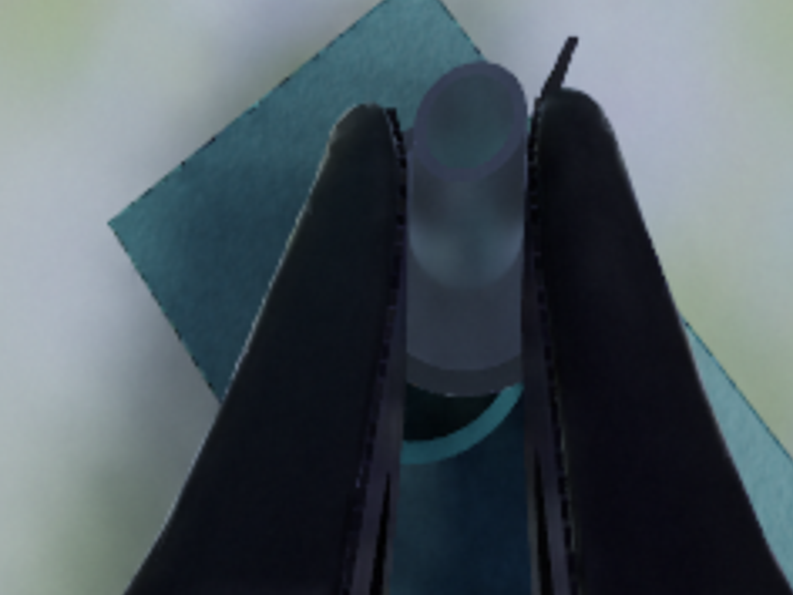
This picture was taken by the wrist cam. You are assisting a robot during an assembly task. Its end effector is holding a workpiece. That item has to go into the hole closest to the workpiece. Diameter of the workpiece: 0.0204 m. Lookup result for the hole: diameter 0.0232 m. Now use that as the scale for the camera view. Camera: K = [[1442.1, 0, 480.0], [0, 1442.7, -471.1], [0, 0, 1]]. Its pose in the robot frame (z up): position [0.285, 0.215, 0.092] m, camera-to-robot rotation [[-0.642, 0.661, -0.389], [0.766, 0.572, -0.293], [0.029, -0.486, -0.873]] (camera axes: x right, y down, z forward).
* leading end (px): [465, 249]
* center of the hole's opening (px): [412, 310]
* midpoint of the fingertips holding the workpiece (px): [468, 153]
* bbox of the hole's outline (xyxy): [282, 169, 541, 463]
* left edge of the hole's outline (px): [281, 310]
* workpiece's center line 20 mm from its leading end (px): [466, 205]
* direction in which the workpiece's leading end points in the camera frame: [-0.01, 0.57, 0.82]
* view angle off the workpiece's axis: 8°
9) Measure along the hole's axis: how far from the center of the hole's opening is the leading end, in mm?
Hard to tell when looking along the axis: probably 9 to 25 mm. A look from the side would help.
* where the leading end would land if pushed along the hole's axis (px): [461, 259]
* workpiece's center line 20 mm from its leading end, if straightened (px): [471, 235]
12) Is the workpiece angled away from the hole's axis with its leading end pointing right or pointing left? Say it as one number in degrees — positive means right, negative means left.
+1
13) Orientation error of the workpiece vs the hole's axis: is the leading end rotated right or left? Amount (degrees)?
1° right
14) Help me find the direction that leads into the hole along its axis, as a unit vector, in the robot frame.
[0.00, 0.00, -1.00]
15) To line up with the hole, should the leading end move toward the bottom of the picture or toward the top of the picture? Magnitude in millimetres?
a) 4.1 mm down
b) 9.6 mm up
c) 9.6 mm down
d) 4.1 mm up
a
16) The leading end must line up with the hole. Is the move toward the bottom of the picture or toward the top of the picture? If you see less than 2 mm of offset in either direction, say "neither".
down
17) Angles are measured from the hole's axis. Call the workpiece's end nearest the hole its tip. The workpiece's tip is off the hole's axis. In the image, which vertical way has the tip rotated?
Down
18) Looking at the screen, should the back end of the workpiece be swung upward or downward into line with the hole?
downward
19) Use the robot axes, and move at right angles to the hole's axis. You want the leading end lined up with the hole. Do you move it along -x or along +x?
+x
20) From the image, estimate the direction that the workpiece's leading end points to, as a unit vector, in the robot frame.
[0.06, 0.07, -1.00]
